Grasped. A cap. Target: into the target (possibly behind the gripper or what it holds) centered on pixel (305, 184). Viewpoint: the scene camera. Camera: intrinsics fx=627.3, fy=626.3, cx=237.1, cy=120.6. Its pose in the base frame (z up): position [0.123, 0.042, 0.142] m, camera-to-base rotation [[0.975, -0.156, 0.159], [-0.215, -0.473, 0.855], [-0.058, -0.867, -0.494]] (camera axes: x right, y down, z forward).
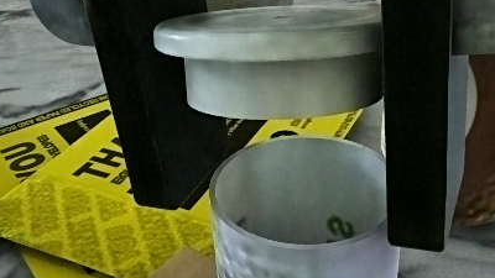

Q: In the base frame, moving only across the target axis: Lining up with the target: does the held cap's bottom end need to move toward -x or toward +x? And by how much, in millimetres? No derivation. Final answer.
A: 3 mm +x
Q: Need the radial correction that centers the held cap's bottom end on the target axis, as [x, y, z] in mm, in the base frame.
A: [2.9, -0.5, 0.0]
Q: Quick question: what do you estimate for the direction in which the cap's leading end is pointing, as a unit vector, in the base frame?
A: [-0.06, -0.25, -0.97]
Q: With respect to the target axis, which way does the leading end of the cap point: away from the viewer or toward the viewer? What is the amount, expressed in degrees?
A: 15 degrees toward
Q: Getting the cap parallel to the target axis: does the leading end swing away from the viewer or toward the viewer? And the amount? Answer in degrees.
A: 15 degrees away
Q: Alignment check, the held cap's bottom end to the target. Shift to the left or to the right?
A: Right
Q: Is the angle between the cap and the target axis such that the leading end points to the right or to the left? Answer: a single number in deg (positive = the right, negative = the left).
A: +1
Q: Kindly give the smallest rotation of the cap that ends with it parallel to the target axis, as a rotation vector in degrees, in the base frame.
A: [14, -3, 0]
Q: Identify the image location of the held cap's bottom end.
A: (284, 94)
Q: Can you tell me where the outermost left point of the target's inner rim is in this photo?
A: (214, 185)
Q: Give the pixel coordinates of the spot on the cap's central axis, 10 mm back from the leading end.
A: (281, 23)
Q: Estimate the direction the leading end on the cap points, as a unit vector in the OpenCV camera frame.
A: [0.05, 0.96, 0.26]
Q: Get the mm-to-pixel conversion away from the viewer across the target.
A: 3.8
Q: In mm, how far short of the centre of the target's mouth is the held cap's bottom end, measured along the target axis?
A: 16 mm
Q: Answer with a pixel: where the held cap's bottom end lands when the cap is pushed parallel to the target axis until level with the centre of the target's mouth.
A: (286, 186)
